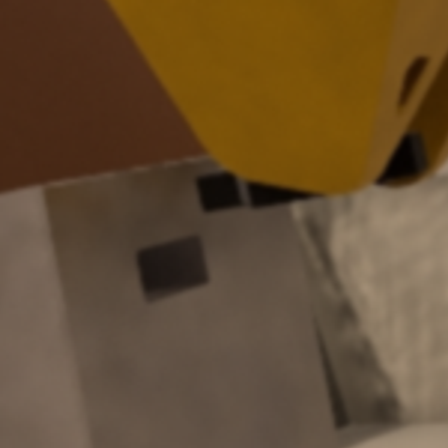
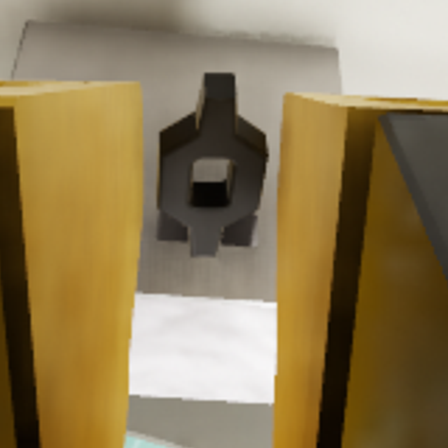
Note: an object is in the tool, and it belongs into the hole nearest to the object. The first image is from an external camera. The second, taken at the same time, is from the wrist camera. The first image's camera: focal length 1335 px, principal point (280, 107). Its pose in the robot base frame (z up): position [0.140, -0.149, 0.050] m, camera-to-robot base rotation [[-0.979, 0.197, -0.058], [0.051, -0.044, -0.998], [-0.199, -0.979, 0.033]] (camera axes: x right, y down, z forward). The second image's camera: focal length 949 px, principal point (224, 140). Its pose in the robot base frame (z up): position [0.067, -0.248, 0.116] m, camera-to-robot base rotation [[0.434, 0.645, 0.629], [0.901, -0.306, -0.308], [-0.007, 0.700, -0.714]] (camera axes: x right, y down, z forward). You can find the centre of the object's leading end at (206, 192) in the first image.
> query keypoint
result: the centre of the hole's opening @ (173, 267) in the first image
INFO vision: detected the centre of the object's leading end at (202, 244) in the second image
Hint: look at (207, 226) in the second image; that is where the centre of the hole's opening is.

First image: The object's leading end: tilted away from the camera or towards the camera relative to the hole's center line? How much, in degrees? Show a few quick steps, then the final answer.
If it were straight, the object would be seen about 58° from end-on
It's seen about 59° from end-on
Its back end leans 59 - 58 = 1° away from the camera, so its leading end points towards the camera
Final answer: 1° towards

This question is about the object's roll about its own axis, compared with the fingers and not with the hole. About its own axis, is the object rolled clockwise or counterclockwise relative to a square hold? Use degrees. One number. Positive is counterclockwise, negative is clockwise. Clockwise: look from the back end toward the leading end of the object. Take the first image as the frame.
5

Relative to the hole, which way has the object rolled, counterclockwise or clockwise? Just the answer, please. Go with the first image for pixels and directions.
counterclockwise

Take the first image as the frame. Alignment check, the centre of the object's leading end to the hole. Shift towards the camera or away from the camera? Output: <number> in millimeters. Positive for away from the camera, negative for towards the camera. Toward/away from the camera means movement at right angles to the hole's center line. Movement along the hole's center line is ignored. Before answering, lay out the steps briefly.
The first image: leading end at (206, 192), hole at (173, 267)
The second image: leading end at (202, 244), hole at (207, 226)
Let g be the gap along the axis, d the offset away from the first image's camera, and s the offset downward in the first image
s ≈ -7.1 mm
In the first image it looks 4.4 mm out along the axis: 0.83 g + 0.56 d + 0.02 s = 4.4
In the second image it looks -0.3 mm across the axis (right is positive): -1.0 d - 0.03 s = -0.3
Solving: g = 5.1 mm, d = 0.5 mm
Final answer: -0.5
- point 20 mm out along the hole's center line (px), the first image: (343, 239)
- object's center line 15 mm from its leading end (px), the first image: (335, 168)
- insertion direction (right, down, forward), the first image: [-0.86, 0.19, 0.47]
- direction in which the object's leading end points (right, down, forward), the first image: [-0.87, 0.19, 0.46]
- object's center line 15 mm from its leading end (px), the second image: (212, 150)
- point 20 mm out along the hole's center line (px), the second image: (223, 106)
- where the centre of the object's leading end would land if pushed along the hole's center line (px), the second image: (198, 272)
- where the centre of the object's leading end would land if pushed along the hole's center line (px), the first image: (165, 200)

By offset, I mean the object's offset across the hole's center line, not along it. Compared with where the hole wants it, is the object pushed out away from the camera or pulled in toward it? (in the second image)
Pulled in

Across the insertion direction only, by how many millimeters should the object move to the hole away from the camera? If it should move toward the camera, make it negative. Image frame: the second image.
+7.1 mm
